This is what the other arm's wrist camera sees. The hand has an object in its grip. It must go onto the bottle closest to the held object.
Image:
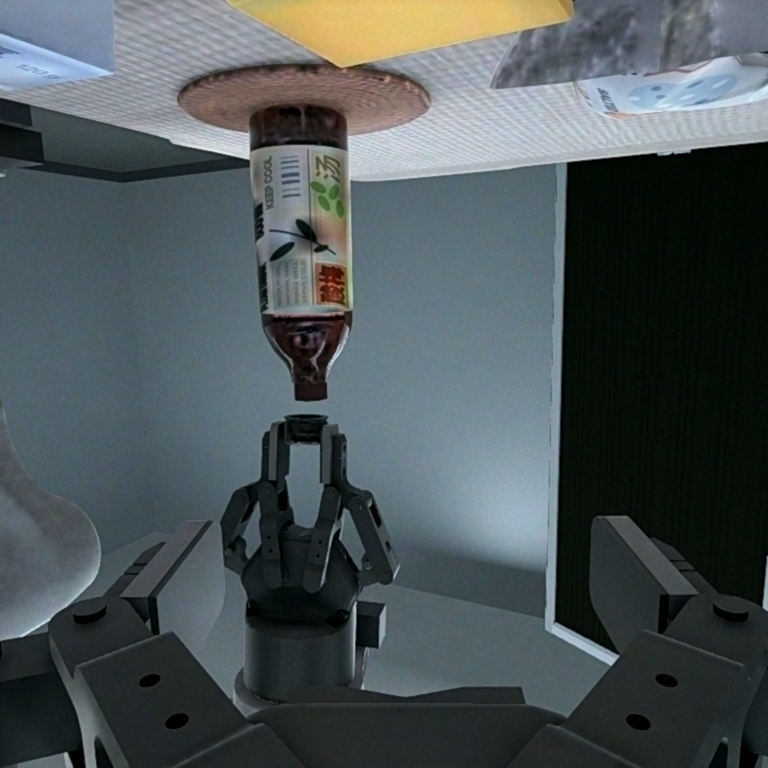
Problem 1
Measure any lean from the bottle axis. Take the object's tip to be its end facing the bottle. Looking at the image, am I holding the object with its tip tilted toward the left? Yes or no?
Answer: No

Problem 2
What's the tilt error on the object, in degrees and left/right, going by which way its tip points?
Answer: 3.0° right

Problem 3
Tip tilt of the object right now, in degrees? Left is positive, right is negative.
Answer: -3.0°

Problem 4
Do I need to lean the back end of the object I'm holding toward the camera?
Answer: No.

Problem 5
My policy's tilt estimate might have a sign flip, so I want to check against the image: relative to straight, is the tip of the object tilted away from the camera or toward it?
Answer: The tip is tilted away from the camera.

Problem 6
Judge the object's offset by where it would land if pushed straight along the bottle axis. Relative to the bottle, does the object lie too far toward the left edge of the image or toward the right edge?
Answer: It lies too far toward the left edge.

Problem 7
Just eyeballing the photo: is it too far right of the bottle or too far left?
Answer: It's too far left.

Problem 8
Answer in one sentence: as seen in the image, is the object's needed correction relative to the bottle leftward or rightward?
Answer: Its needed correction is rightward.

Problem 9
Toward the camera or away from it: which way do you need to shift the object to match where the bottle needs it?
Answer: Away
